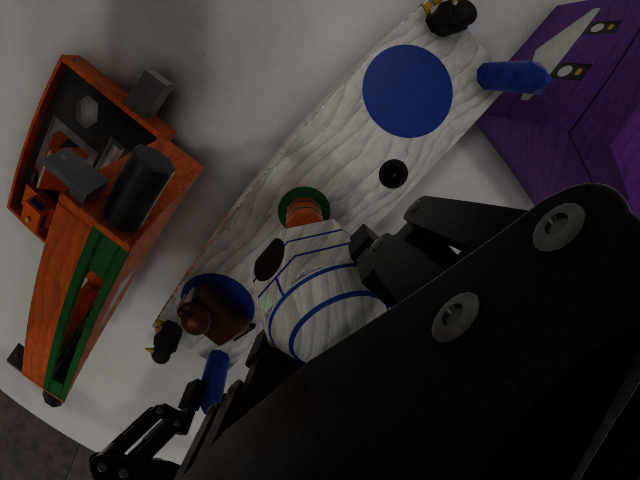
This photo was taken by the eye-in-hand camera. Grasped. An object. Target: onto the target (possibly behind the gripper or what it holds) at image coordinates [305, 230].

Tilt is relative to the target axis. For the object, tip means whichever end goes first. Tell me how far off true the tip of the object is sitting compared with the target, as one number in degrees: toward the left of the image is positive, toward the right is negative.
16.7°
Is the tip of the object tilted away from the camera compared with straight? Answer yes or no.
no
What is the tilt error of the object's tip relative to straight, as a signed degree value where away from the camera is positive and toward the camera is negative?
-10.5°
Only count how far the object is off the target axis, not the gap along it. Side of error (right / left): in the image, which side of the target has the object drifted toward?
Right
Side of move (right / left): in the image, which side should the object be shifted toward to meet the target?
Left
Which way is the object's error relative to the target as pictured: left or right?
Right
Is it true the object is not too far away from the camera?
No
